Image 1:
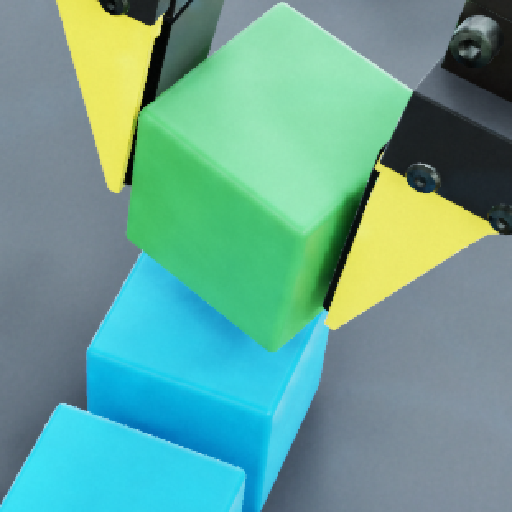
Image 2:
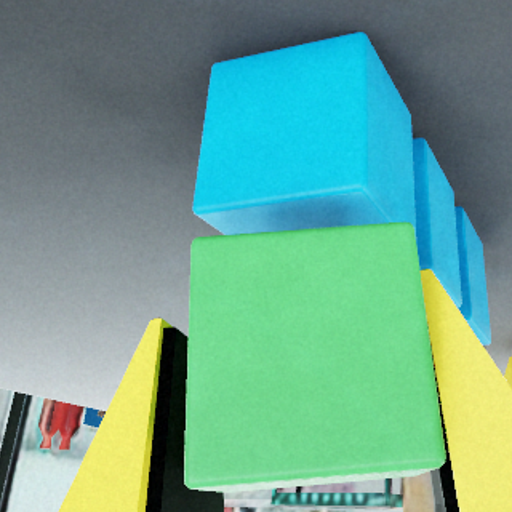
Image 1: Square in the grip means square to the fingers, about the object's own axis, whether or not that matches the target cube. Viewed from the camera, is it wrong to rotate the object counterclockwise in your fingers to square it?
No
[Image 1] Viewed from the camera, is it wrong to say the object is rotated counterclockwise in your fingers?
Yes
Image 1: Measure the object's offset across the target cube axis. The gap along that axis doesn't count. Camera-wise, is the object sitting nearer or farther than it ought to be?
farther
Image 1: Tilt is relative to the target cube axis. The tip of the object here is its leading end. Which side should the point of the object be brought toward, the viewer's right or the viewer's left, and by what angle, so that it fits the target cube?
The viewer's right, 4°
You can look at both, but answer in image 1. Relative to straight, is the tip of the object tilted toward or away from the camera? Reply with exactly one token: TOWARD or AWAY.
AWAY
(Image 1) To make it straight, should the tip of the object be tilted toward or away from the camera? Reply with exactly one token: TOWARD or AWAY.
TOWARD
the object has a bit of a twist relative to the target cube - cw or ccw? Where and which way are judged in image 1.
cw
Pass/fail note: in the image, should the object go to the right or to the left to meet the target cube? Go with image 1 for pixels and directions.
To the left
